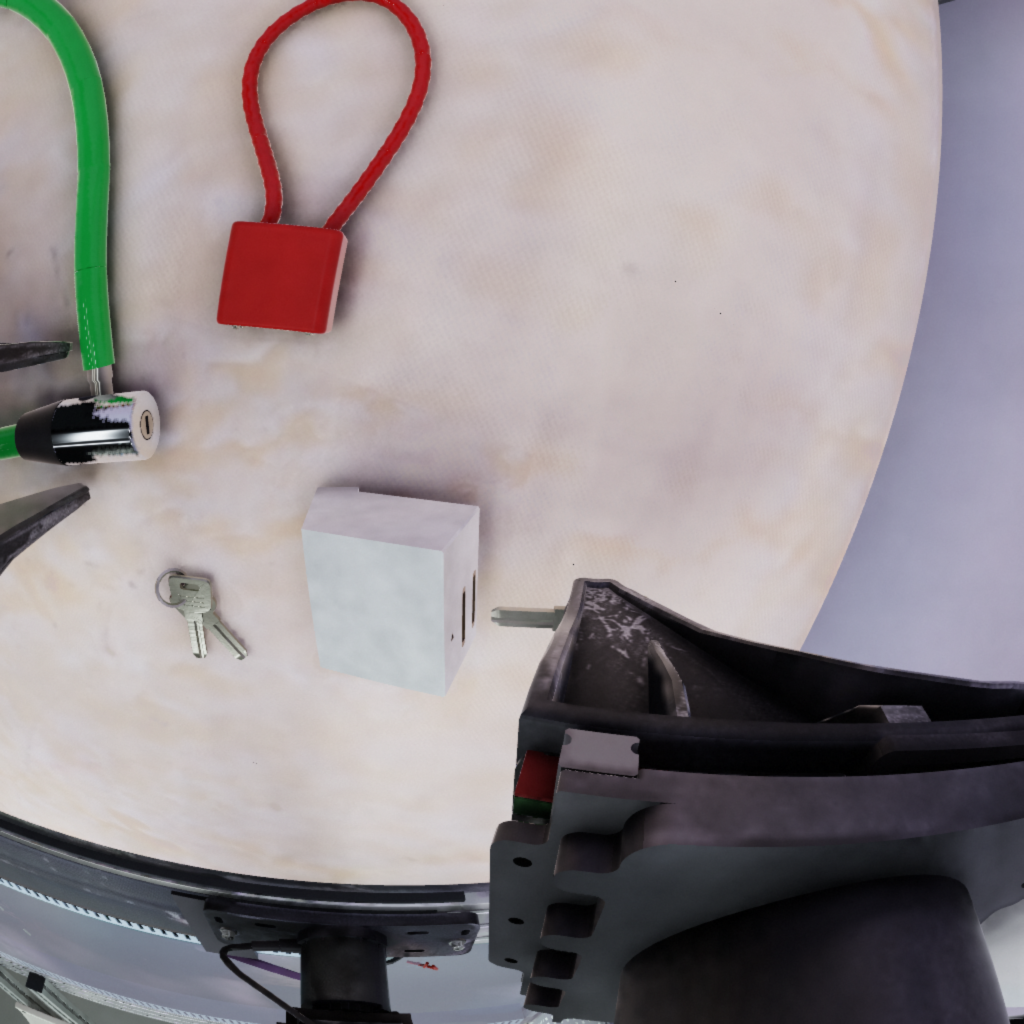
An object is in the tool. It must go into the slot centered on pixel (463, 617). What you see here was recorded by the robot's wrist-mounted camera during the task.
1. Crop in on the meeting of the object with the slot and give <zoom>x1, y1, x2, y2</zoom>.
<zoom>440, 540, 600, 700</zoom>
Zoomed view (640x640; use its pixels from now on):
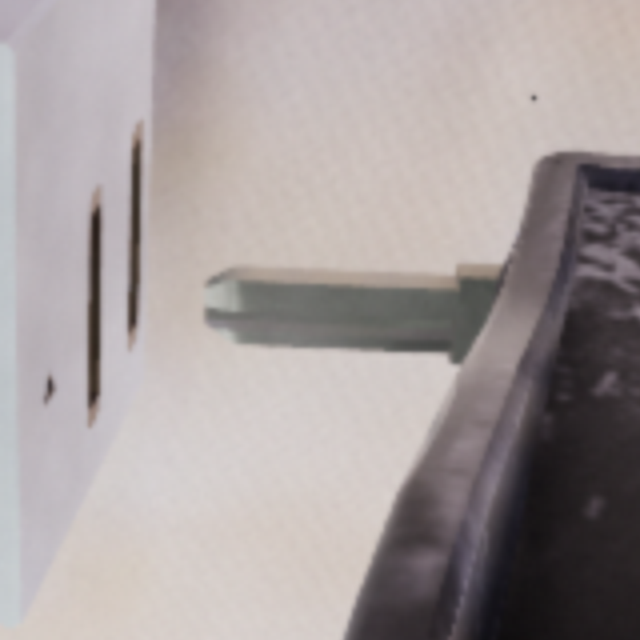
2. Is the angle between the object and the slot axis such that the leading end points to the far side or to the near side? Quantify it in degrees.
near side, 9°
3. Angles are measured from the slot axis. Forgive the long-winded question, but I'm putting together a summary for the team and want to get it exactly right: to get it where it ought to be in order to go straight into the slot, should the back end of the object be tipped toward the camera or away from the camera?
Toward
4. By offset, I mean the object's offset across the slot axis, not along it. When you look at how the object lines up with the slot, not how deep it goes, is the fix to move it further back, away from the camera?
Yes
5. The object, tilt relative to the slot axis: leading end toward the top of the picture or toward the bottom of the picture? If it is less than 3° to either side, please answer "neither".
down
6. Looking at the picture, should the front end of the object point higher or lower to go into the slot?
higher
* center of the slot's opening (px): (94, 309)
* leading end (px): (205, 303)
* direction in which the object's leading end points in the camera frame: [-1.00, -0.05, 0.01]
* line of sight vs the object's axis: 88°
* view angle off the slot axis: 76°
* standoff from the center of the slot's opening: 1.01 cm
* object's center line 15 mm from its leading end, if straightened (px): (407, 334)
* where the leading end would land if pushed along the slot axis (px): (73, 281)
